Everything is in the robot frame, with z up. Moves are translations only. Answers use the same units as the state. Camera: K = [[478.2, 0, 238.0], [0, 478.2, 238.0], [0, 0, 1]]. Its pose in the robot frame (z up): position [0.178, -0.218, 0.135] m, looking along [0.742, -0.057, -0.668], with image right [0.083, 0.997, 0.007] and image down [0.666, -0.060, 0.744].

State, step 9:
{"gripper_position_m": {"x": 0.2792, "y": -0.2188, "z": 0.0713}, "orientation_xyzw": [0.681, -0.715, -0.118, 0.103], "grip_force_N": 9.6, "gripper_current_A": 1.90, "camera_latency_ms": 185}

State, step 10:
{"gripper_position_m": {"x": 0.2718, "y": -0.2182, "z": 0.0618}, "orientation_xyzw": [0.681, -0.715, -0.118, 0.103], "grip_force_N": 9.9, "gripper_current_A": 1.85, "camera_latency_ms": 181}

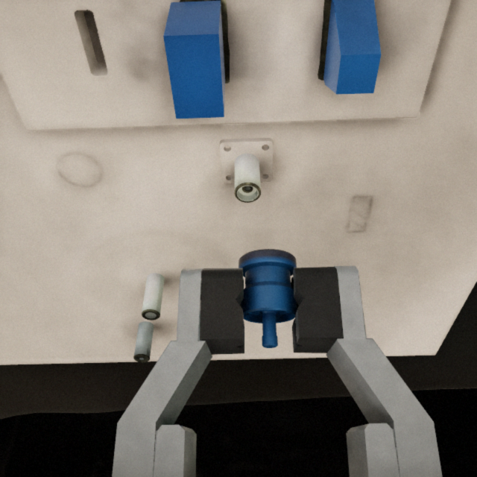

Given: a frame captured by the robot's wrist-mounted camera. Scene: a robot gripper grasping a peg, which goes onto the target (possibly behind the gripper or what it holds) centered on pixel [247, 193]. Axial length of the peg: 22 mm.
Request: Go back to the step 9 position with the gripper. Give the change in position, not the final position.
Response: {"x": 0.0074, "y": -0.0006, "z": 0.0095}
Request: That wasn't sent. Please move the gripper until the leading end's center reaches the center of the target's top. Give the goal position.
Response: {"x": 0.2802, "y": -0.2231, "z": 0.0278}
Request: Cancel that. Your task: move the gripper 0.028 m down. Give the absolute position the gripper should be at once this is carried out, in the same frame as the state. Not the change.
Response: {"x": 0.2718, "y": -0.2182, "z": 0.0338}
